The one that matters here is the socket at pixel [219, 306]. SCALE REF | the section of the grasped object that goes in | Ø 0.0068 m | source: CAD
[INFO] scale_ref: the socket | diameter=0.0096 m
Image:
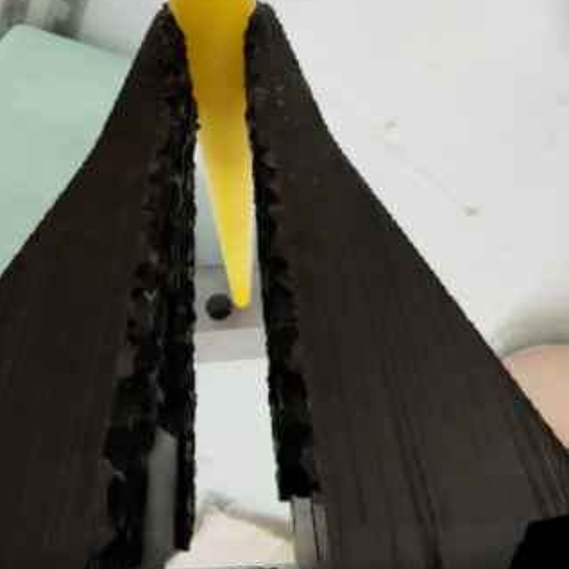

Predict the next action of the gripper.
Tilt the grasped object's tail end 6° further from the camera, pivoting on its leading end. Move the grasped object 8.4 mm to the left and 1.8 mm nearer to the camera. Then push it straight in.
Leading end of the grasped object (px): [241, 298]
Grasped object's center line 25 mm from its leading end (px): [239, 278]
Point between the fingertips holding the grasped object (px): [217, 24]
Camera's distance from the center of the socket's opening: 25.7 cm
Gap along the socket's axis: 1.4 mm
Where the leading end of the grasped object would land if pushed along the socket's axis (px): [241, 299]
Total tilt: 6°
